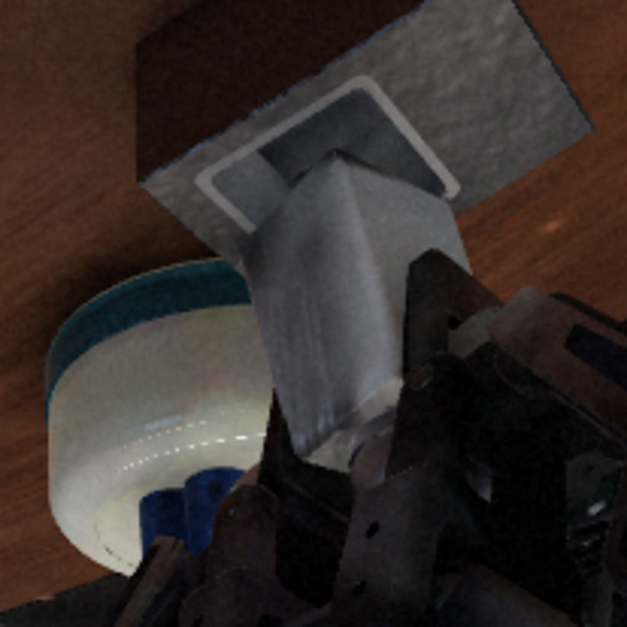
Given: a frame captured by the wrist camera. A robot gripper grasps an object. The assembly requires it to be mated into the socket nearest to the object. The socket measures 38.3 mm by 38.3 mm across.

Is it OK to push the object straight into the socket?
Not yet. Turn the object 19° clockwise, as seen from its tail end. Shift the object 11.7 mm towards the camera. Then guide it straight in.
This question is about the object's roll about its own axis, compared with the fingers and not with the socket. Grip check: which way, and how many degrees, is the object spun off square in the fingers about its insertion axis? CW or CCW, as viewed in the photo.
CCW 6°
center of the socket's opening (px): (332, 186)
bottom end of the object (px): (344, 225)
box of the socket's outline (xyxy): [205, 84, 450, 273]
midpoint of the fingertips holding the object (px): (391, 334)
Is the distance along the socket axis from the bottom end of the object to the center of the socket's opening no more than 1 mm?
yes
